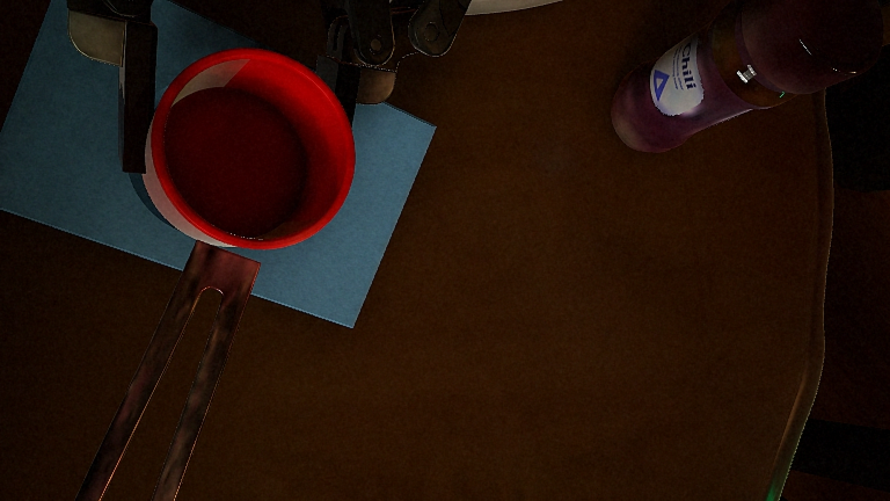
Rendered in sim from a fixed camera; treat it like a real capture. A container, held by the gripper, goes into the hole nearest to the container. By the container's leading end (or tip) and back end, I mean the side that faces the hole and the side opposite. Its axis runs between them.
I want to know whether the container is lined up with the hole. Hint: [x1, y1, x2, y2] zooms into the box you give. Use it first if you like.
[90, 0, 470, 380]
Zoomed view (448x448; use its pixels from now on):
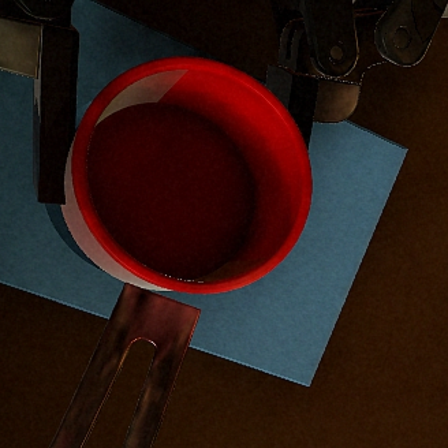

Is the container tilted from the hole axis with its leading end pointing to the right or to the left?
Left

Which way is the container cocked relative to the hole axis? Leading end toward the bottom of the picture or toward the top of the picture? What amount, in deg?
8° down

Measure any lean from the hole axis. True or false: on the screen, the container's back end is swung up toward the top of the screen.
True
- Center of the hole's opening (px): (145, 187)
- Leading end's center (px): (166, 194)
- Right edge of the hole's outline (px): (242, 187)
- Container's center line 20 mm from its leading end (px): (185, 184)
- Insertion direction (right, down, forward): [-0.28, -0.16, 0.95]

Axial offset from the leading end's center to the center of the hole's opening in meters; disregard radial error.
Hard to tell when looking along the axis: about 0.0180 to 0.0410 m. A look from the side would help.
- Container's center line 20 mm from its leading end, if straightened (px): (161, 196)
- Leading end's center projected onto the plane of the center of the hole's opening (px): (171, 191)
